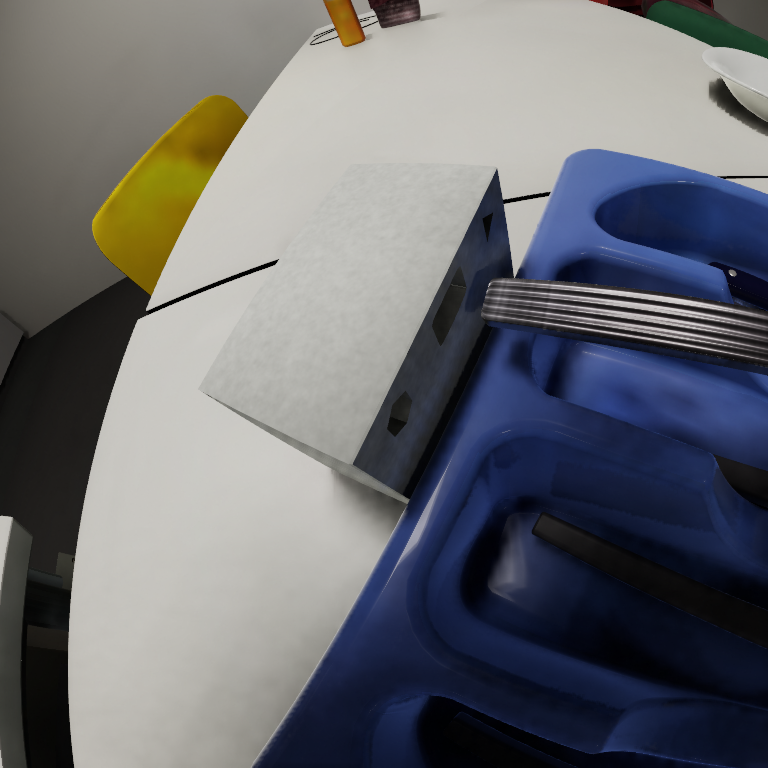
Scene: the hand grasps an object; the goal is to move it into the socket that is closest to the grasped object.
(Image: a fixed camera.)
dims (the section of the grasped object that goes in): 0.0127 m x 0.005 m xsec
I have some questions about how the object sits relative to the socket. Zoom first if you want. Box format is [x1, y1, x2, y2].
[420, 180, 700, 460]
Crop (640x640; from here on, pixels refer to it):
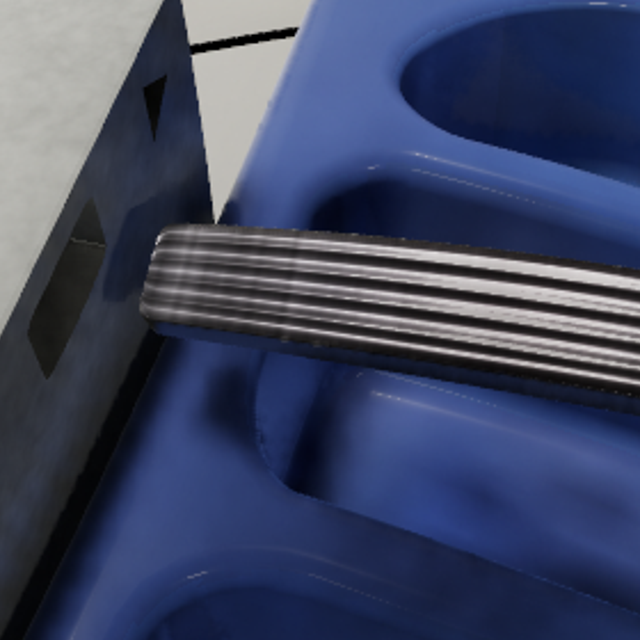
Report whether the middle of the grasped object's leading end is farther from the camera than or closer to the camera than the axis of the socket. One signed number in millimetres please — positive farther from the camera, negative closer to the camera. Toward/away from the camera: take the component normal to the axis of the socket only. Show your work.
Leading end at (155, 277), socket at (70, 288)
Gap along the axis ≈ 6.9 mm
Pushed straight in, it lands at (96, 265)
Its miss has a component of 21.4 px farther from the camera
Scale that way ≈ 3.35 px/mm
Offset = 21.4 / 3.35 = 6.4 mm
Final answer: 6.4
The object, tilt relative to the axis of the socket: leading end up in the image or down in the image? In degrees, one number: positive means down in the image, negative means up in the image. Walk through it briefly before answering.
Leading end at (155, 277)
30 mm back along its center line: (434, 310)
If it were straight, that would be at (431, 344)
The difference has a component of 32.1 px up in the image
At about 10.28 px/mm, that's 32.1 / 10.28 = 3.1 mm
Its tail end leans asin(3.1 / 30) = 6° that way, so its leading end points down in the image
Final answer: 6
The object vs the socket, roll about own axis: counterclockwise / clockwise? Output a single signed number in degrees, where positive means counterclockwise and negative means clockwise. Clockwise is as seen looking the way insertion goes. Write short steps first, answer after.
Across its leading end, its midline runs from (141, 326) to (168, 230)
Matched to the socket, that would run from (138, 320) to (171, 236)
So it's rolled about 10° counterclockwise
Final answer: 10
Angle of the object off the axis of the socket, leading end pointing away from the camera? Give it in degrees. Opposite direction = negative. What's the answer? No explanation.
9
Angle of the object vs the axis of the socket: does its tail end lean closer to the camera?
yes
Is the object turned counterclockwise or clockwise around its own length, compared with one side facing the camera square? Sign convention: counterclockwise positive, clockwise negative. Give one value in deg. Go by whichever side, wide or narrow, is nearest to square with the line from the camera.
-26
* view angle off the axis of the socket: 68°
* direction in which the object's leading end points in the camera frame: [-0.77, -0.18, 0.61]
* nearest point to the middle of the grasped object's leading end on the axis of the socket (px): (132, 301)
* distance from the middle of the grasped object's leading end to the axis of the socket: 7.0 mm
